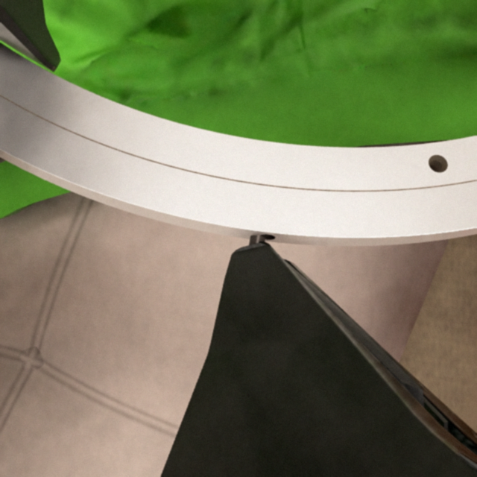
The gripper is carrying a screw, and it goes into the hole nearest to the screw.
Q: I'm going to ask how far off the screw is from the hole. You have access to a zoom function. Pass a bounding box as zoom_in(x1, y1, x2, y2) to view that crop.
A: zoom_in(220, 180, 320, 280)
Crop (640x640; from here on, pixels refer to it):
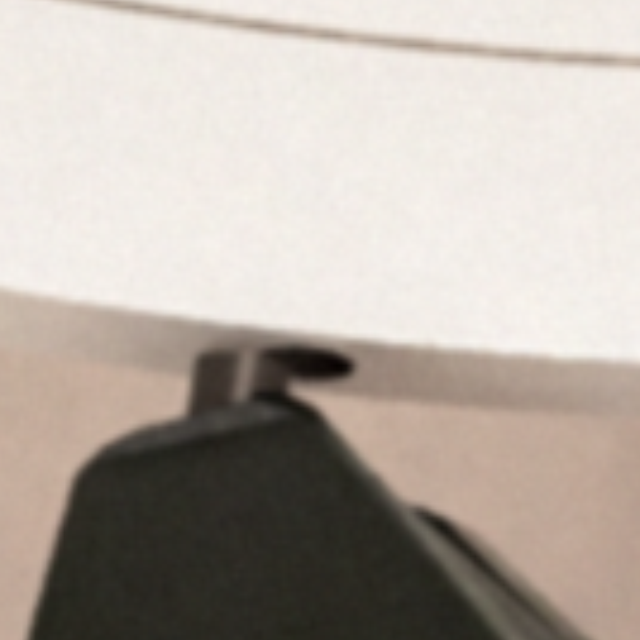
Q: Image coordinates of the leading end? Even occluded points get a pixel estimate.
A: [242, 367]
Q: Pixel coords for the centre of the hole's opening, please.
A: [304, 363]
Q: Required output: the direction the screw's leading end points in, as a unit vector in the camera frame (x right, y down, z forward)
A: [0.13, -0.94, 0.32]
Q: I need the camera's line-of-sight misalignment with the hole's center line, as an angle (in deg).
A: 70
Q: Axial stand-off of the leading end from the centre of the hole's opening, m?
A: 0.0012 m
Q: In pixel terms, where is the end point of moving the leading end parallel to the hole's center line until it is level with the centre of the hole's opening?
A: [244, 340]
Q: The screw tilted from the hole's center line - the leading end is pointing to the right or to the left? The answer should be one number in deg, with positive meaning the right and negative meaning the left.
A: 2
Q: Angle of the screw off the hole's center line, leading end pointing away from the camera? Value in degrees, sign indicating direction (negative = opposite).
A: 0
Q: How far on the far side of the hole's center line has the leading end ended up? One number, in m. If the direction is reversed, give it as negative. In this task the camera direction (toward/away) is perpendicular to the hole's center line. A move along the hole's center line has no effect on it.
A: -0.0022
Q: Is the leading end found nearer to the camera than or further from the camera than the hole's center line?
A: Nearer
